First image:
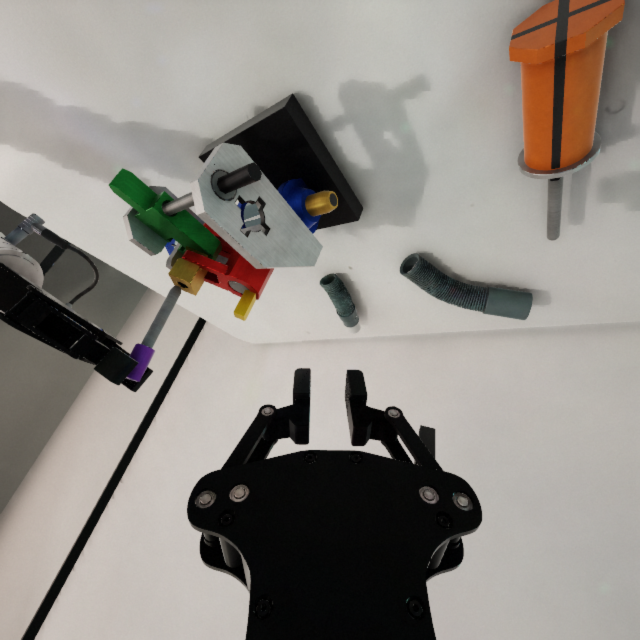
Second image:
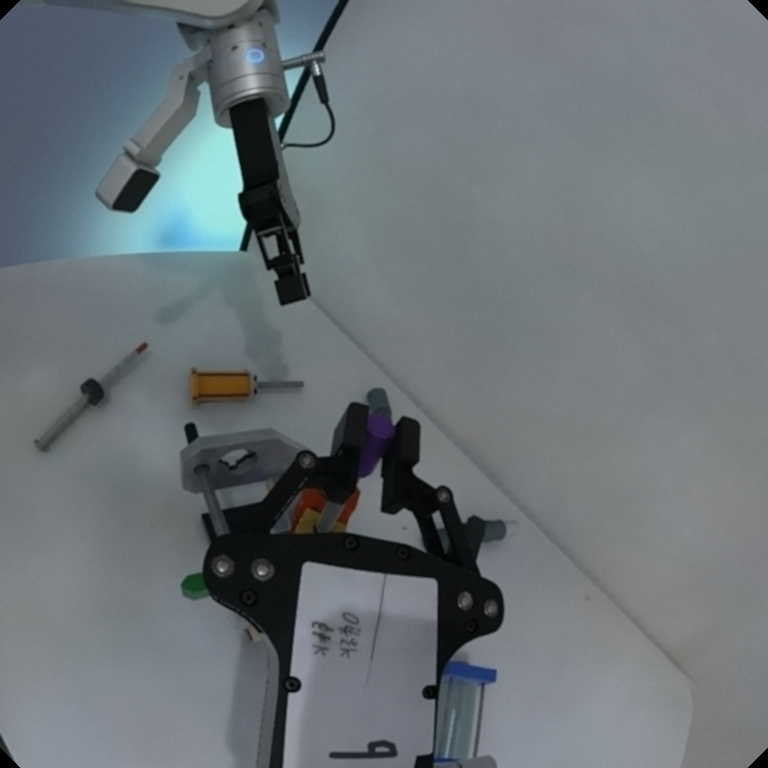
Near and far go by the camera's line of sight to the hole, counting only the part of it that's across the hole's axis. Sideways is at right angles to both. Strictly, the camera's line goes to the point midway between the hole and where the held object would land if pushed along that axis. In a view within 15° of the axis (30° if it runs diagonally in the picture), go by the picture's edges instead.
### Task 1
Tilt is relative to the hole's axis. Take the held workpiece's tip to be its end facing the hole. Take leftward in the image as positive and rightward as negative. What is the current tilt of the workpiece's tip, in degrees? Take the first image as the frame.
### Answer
2.8°

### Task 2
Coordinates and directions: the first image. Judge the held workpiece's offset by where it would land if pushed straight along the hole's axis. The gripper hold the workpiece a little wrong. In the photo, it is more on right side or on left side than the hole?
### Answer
Left side

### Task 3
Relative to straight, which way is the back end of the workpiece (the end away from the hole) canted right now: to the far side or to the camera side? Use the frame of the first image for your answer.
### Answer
Camera side

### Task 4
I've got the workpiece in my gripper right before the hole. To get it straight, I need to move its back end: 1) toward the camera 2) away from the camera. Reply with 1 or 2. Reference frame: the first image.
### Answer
2
